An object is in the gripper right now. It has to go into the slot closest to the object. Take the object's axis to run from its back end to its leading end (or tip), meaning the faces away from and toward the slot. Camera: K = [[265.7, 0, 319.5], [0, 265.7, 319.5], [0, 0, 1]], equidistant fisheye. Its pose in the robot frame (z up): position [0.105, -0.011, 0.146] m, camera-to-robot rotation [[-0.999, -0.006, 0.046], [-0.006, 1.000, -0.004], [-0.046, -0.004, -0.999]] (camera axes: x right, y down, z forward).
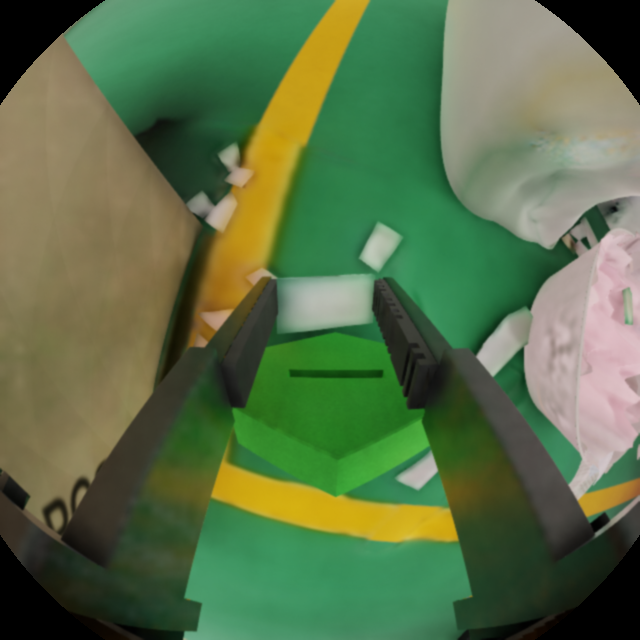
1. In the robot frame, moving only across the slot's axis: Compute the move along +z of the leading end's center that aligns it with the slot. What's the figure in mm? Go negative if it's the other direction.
-0.3
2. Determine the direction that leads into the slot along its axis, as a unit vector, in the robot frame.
[0.00, 0.94, -0.35]
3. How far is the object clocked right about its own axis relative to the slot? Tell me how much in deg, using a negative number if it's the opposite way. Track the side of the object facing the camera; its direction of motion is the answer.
13
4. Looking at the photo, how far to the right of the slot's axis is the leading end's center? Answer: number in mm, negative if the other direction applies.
-4.5
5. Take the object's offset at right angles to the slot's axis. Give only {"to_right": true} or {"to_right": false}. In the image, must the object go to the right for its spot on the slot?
{"to_right": true}
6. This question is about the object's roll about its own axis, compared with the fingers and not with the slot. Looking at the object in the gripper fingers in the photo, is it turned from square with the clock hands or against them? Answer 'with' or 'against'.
against
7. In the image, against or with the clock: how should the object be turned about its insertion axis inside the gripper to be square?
with the clock
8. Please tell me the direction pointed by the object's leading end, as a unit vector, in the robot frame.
[0.00, 0.93, -0.37]
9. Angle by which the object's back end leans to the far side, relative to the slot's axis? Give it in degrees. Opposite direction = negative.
-1
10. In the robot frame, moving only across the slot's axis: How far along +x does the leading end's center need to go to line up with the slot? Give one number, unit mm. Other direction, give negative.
-4.5
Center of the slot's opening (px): (336, 373)
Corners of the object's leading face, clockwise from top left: (276, 330), (370, 322), (372, 325), (277, 334)
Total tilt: 1 degree
